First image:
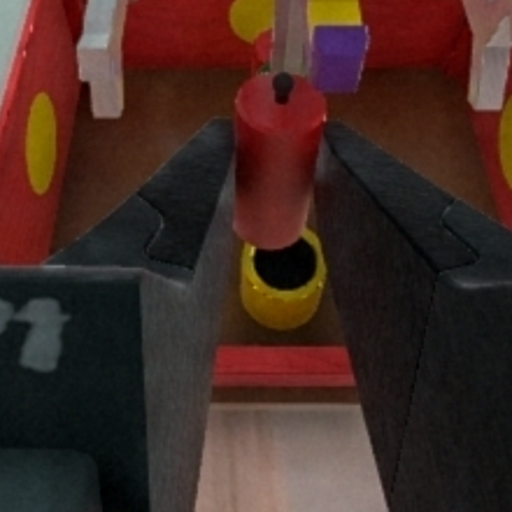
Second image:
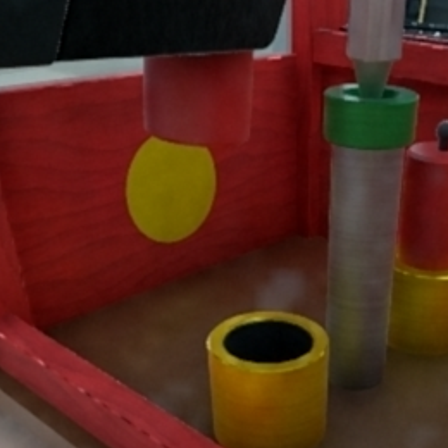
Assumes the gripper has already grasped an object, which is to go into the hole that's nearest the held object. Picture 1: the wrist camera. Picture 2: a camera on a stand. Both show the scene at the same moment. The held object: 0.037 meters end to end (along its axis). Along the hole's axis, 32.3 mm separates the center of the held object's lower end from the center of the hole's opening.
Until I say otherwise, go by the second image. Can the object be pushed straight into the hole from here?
No. Swing the object's tail end 5° to the left and 3° toward the viewer, pivoting on its bottom. Move the object 9.1 mm to the right and 0.8 mm away from the viewer. Then slide it straight in.
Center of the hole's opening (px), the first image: (284, 259)
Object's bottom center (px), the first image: (268, 219)
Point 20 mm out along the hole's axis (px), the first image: (290, 216)
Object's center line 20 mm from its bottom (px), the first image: (275, 150)
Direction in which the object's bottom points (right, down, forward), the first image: [-0.02, 0.71, 0.71]
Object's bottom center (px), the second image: (197, 137)
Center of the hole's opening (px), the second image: (268, 338)
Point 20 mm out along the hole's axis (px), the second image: (266, 221)
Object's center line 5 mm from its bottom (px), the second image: (198, 97)
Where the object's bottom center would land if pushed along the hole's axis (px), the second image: (212, 343)
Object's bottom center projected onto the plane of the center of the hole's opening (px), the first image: (262, 289)

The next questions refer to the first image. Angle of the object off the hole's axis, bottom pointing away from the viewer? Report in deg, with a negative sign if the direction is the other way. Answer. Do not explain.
-6

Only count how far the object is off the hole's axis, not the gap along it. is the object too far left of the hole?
yes

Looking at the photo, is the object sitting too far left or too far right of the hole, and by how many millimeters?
Too far left, 4.3 mm
